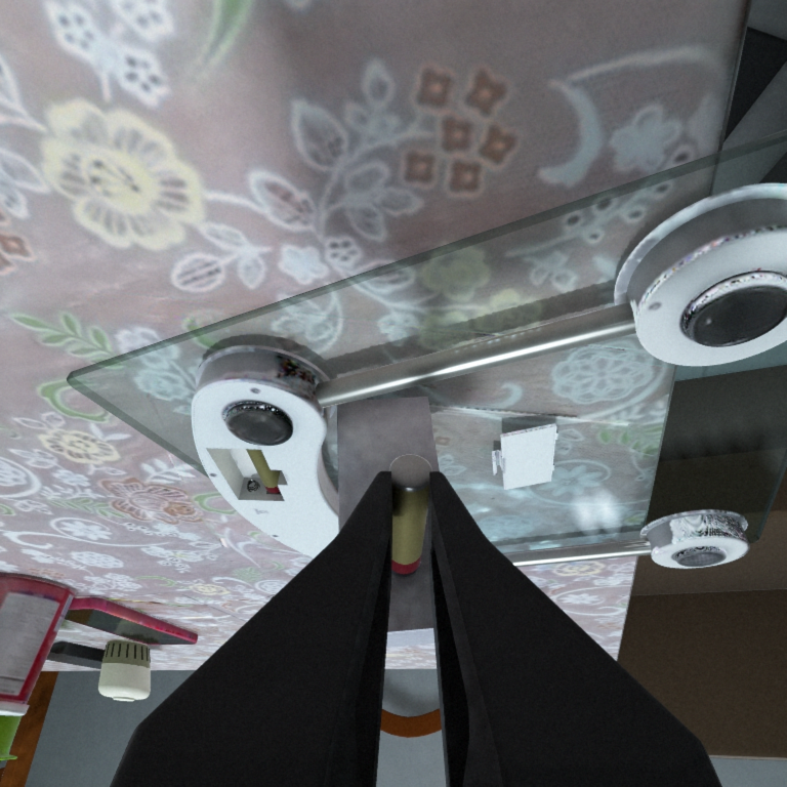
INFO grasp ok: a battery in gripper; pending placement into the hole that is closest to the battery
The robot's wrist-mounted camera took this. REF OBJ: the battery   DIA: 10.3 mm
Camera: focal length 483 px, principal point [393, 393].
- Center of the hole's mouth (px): [402, 558]
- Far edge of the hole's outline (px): [404, 539]
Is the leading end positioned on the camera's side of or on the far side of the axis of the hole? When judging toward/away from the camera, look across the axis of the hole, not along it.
Camera's side
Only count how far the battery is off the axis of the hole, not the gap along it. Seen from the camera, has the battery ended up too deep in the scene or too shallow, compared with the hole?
Too shallow
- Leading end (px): [403, 560]
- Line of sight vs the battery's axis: 27°
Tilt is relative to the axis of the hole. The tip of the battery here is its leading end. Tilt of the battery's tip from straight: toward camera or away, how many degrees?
Toward, 9°
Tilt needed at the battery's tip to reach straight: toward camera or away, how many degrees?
Away, 9°
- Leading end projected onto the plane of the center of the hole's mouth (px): [403, 565]
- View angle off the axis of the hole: 19°
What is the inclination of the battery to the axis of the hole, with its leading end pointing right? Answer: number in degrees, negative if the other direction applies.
0
